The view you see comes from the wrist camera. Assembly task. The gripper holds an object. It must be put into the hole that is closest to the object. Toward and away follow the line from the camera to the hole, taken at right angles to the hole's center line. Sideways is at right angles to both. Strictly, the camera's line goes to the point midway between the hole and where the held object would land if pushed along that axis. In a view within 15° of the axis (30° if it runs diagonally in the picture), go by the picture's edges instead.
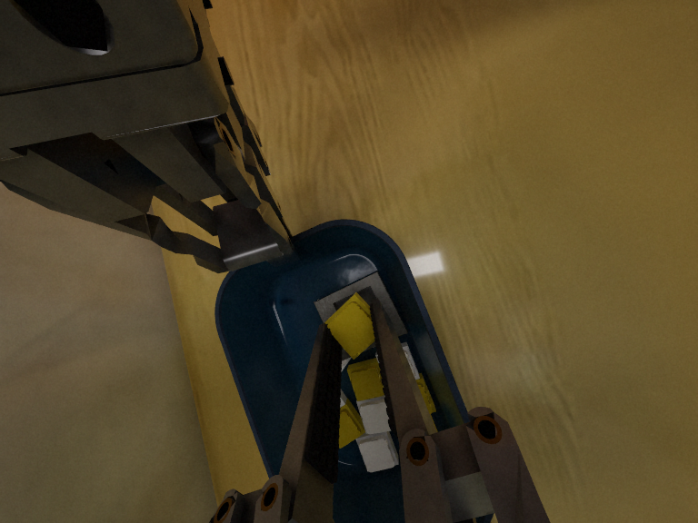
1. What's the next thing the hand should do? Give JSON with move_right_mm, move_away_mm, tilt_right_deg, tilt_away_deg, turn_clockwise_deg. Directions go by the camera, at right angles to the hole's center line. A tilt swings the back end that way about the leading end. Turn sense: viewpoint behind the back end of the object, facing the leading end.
{"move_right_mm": 0.3, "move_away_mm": 1.7, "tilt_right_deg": 0, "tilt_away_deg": -1, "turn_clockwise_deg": 18}
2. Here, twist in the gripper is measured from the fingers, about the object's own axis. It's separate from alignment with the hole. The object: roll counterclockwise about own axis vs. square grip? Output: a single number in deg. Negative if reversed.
17
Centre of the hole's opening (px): [360, 314]
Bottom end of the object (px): [356, 322]
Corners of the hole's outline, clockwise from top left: [332, 303], [370, 285], [389, 325], [351, 341]
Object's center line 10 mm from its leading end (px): [353, 327]
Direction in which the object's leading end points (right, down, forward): [0.18, -0.02, 0.98]
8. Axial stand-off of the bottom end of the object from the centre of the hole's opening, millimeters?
Unclear from this far: probably 16 to 35 mm. A closer look would settle it.
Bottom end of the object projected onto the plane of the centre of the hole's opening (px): [361, 312]
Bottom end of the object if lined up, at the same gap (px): [355, 325]
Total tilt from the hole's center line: 1°
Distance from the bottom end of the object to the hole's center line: 1.7 mm
